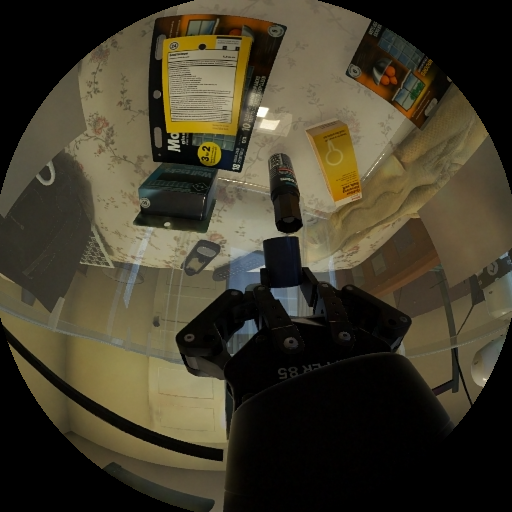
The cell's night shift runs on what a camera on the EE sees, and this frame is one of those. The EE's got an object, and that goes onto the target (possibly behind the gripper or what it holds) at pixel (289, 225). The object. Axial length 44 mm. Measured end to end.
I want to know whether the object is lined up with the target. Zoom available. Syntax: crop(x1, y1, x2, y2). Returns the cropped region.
crop(250, 190, 350, 290)
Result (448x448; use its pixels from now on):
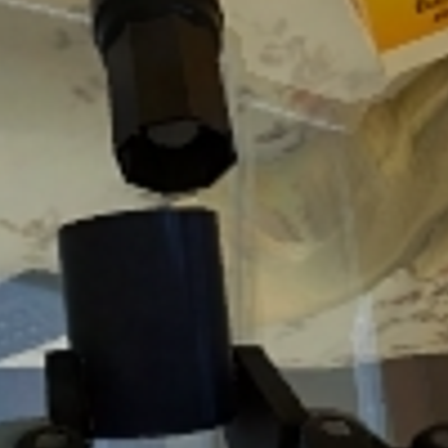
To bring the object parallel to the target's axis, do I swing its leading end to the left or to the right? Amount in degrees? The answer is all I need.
1° right
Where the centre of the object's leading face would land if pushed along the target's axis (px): (130,157)
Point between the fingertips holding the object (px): (150,392)
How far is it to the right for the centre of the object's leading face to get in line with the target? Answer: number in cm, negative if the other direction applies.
1.04
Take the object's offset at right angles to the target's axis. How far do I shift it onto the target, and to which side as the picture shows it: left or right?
10.4 mm to the right
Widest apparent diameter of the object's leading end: 163 px
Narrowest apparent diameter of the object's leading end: 24 px
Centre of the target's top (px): (177,157)
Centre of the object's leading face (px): (136,222)
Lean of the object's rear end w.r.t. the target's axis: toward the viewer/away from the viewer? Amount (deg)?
26° away
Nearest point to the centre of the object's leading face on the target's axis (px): (185,222)
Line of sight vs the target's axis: 51°
